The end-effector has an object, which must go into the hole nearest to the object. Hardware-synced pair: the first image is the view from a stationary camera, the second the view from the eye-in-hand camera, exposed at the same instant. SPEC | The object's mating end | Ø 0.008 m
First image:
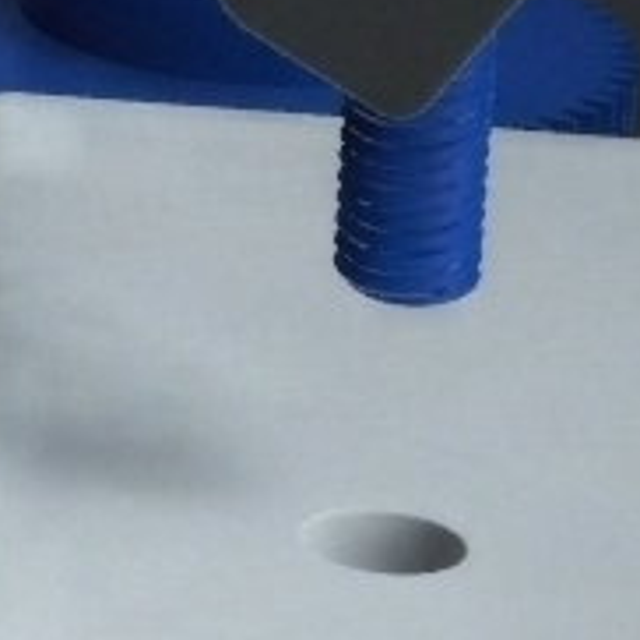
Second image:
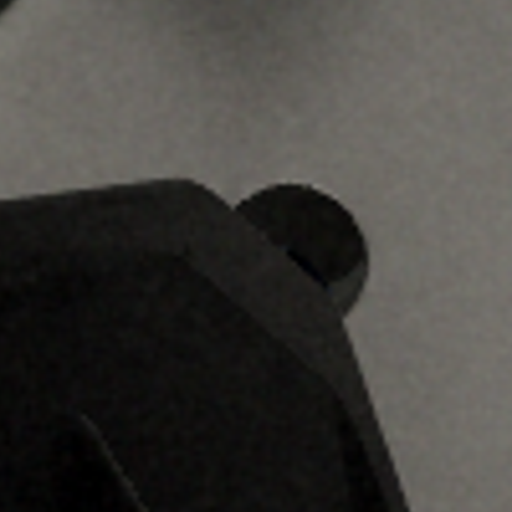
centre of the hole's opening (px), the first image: (384, 539)
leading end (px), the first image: (406, 271)
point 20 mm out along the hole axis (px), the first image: (423, 199)
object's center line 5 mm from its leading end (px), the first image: (411, 191)
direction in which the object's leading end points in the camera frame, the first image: [-0.01, 0.85, 0.53]
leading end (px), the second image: (264, 312)
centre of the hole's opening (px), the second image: (290, 260)
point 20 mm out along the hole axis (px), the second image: (265, 334)
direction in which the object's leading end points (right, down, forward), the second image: [0.23, -0.13, 0.96]
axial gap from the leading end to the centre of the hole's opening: 15.8 mm
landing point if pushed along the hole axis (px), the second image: (284, 255)
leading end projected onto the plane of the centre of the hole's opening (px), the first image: (376, 539)
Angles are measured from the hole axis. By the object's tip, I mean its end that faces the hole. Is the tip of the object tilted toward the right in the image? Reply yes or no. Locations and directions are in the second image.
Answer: yes
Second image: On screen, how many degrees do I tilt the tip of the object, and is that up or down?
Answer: 5°, down
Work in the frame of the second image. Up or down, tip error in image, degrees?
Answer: Up 5°
